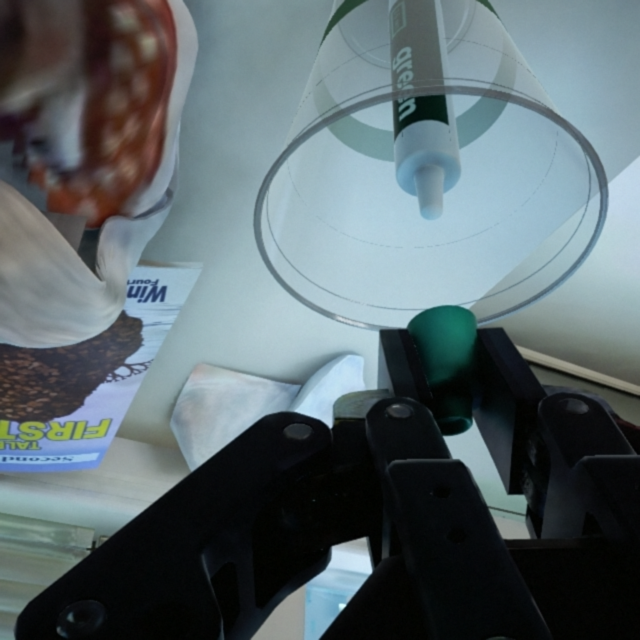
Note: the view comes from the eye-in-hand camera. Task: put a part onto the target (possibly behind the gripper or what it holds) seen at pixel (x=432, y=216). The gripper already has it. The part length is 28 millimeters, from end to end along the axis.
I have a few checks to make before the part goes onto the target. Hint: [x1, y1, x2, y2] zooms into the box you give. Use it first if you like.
[260, 200, 560, 500]
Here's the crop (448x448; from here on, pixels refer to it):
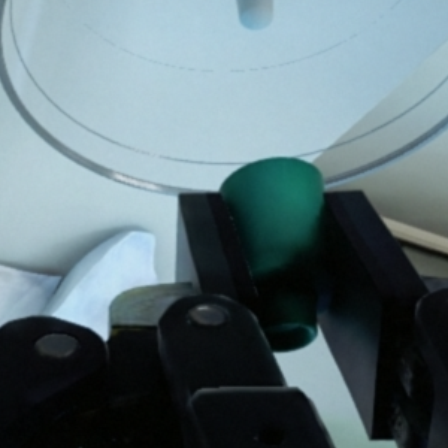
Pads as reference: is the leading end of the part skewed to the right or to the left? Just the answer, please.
right
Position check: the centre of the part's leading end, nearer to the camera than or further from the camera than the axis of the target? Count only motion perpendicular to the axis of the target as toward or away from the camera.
further
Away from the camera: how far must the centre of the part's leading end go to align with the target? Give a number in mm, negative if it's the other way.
-7
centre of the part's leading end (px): (269, 186)
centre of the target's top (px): (257, 24)
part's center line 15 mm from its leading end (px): (277, 265)
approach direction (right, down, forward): [0.02, -0.81, 0.59]
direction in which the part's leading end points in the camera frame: [0.02, -0.81, 0.58]
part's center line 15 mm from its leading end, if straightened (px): (277, 265)
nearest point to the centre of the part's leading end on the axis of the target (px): (270, 160)
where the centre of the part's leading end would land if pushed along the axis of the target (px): (256, 52)
